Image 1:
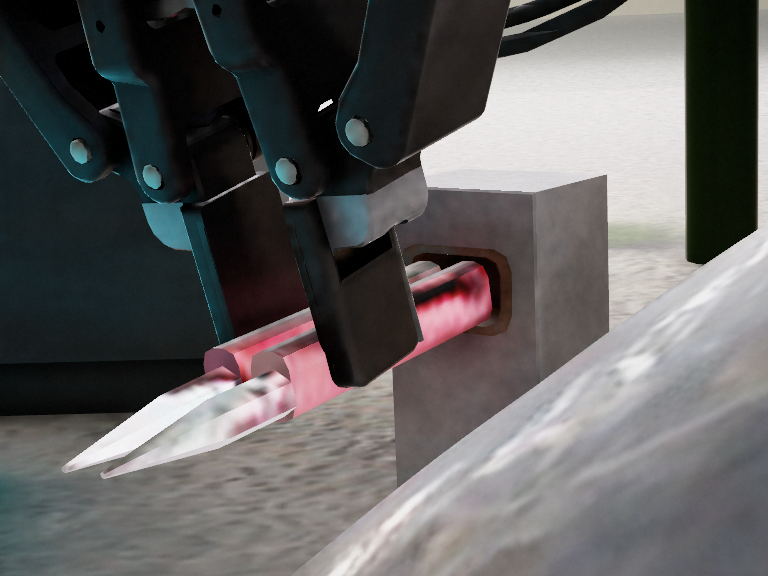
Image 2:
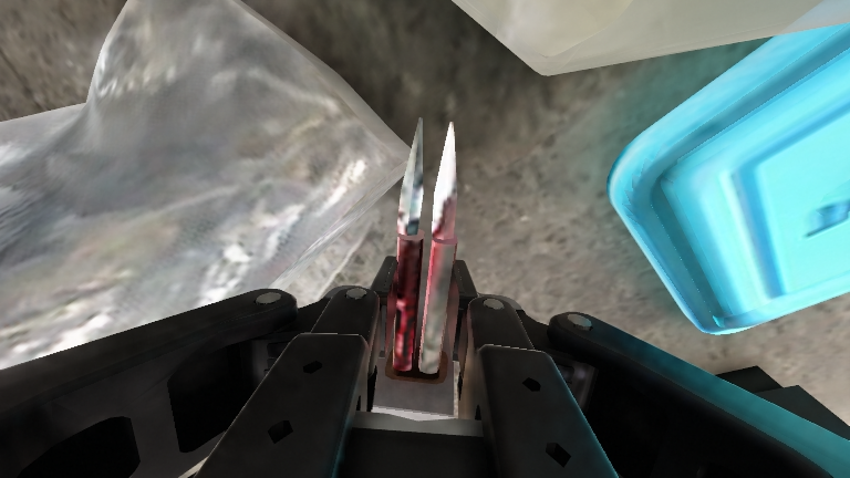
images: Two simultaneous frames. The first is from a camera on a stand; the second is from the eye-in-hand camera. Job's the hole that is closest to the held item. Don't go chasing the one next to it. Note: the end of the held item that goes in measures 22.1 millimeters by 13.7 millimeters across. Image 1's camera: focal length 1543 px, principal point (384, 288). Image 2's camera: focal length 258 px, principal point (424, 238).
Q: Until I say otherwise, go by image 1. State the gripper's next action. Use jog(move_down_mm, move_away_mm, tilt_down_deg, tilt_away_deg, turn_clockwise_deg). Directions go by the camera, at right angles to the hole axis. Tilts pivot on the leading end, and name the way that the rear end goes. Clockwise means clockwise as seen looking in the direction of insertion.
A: jog(-0.1, 0.2, -5, -5, 5)

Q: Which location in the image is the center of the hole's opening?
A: (454, 289)

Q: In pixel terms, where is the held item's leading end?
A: (450, 291)

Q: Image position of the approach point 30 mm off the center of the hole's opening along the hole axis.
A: (372, 315)

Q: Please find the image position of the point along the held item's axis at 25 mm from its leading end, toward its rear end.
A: (377, 325)

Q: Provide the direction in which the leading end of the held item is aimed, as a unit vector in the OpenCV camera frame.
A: [0.62, -0.27, 0.73]

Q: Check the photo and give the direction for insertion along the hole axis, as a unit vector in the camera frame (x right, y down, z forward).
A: [0.59, -0.18, 0.79]

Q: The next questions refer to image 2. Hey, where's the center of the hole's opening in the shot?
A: (417, 363)

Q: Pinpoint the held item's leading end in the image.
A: (416, 360)

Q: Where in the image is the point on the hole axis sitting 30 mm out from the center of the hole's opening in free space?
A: (417, 315)

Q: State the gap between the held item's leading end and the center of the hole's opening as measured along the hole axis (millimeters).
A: 1.9

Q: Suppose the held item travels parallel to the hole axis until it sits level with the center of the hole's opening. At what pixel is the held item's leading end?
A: (416, 363)

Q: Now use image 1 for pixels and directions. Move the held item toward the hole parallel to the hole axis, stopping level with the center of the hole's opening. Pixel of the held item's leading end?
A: (455, 289)

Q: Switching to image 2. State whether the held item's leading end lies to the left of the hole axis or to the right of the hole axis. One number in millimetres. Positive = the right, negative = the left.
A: -0.3

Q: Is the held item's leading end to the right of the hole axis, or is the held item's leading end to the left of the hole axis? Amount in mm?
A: 0.3 mm left

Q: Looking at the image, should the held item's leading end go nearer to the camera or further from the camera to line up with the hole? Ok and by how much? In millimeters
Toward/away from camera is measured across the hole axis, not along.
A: 0.1 mm nearer
